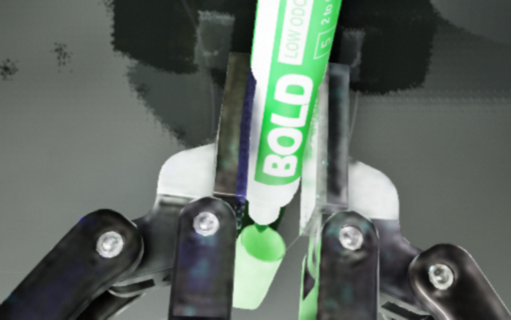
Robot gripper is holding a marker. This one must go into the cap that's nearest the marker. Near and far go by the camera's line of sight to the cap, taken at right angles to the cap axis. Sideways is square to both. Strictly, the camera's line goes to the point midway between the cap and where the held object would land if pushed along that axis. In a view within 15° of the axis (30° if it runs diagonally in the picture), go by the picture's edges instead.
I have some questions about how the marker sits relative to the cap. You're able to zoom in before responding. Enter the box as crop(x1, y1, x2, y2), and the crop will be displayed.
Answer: crop(200, 160, 330, 290)
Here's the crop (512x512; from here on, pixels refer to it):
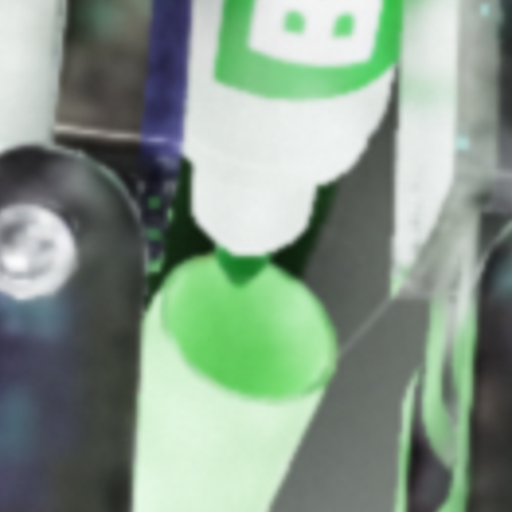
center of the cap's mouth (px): (248, 326)
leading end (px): (238, 279)
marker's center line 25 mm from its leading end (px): (275, 58)
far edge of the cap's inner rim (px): (275, 272)
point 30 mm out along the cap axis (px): (386, 62)
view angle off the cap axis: 45°
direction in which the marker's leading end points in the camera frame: [-0.10, 0.71, 0.69]
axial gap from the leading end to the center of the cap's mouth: 3.1 mm
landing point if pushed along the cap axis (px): (225, 304)

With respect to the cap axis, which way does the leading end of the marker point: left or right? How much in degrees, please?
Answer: right, 11°

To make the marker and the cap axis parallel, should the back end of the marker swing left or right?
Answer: right

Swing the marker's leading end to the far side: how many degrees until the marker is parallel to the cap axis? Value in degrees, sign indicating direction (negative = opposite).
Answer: -8

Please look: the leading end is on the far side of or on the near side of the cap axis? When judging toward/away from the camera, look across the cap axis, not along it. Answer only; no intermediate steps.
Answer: far side

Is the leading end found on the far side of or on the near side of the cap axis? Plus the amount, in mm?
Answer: far side, 1.1 mm
